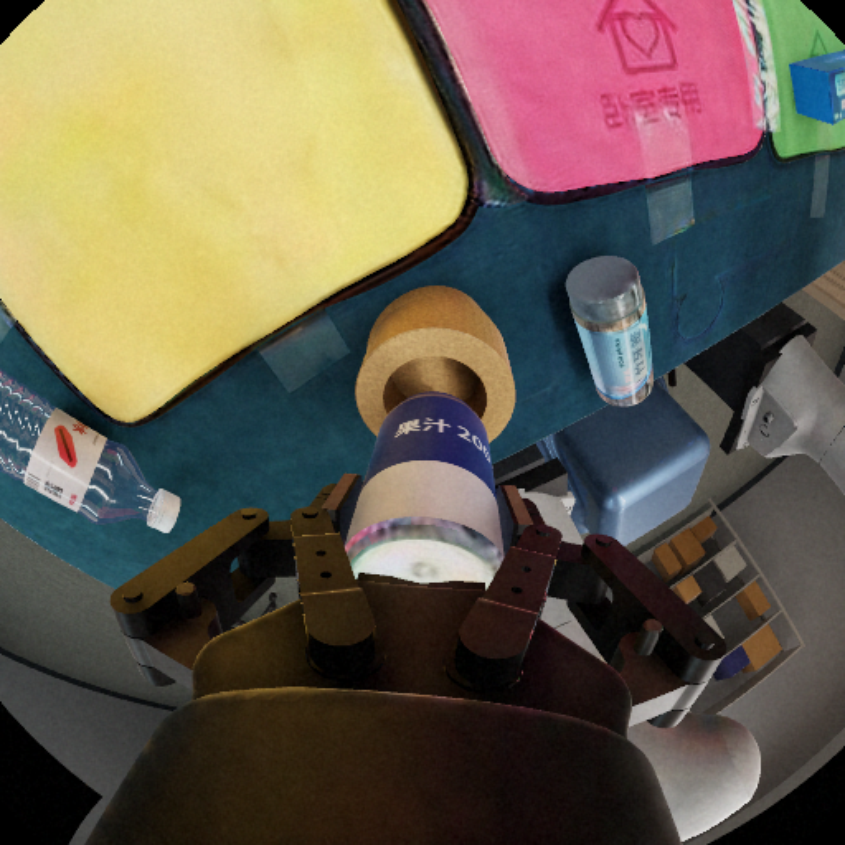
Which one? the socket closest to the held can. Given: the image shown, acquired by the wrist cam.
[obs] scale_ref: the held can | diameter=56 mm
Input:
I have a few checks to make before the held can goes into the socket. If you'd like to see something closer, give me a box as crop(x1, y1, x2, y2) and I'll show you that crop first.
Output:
crop(190, 310, 640, 760)
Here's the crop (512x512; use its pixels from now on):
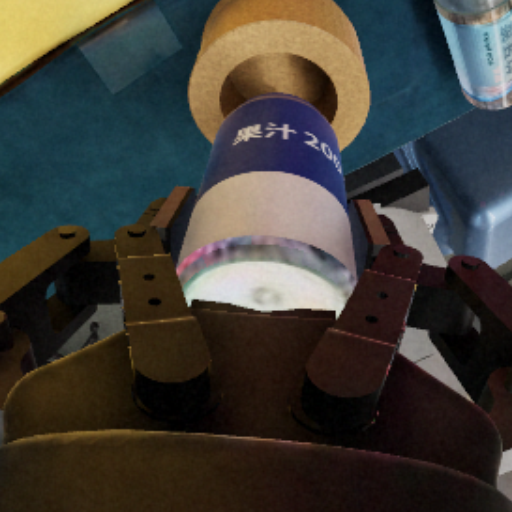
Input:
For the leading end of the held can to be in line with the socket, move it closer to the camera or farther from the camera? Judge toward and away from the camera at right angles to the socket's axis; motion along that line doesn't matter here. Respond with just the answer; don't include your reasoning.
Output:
Closer
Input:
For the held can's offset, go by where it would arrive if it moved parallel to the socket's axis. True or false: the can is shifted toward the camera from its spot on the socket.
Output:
False
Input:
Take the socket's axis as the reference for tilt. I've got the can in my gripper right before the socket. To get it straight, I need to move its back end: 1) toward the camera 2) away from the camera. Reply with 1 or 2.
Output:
2
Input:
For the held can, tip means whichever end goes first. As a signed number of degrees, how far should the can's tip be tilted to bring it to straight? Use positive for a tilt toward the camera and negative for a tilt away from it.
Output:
+10°
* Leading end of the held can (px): (277, 140)
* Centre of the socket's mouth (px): (278, 104)
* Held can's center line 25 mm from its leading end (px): (274, 170)
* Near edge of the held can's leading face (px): (280, 92)
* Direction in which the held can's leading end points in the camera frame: [0.06, -0.48, 0.87]
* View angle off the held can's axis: 31°
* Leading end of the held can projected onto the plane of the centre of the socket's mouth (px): (278, 122)
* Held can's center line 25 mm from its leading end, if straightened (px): (274, 178)
